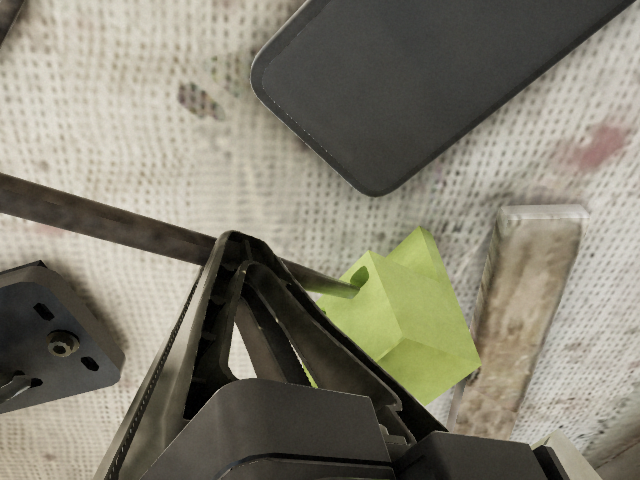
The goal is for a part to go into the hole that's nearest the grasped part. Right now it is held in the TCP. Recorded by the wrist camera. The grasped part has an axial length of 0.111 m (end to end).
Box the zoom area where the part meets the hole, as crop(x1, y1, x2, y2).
crop(270, 230, 410, 370)
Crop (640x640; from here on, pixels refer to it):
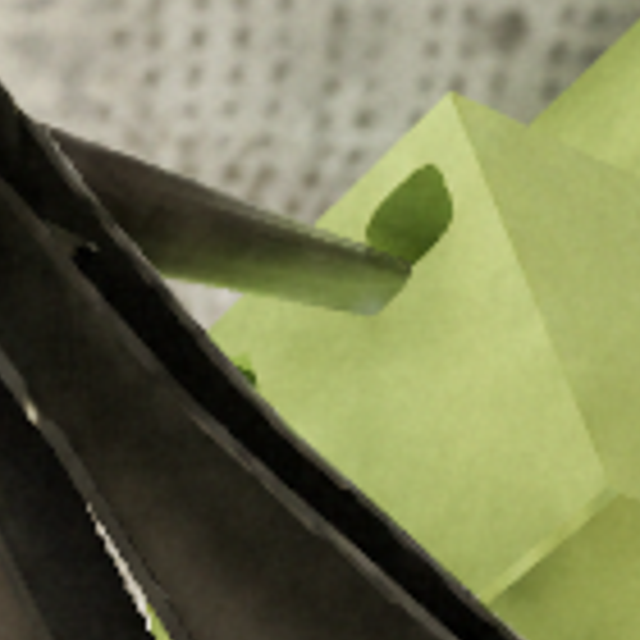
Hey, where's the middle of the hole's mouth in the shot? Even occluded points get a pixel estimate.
(408, 222)
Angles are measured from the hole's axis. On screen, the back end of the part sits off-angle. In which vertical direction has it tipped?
Down
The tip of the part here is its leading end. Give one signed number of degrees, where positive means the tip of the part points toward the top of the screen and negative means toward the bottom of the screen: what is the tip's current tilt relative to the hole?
4
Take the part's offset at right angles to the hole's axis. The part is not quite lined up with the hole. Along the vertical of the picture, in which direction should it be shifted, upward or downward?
Upward
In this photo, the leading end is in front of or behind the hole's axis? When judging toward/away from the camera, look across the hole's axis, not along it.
In front
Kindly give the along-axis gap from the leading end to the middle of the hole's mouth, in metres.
0.0025
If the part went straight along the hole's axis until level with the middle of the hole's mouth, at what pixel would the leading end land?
(414, 298)
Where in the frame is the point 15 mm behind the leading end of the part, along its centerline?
(222, 241)
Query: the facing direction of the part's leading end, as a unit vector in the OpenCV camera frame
[0.79, 0.27, 0.55]
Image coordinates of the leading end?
(389, 289)
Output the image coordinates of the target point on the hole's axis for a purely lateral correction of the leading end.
(384, 212)
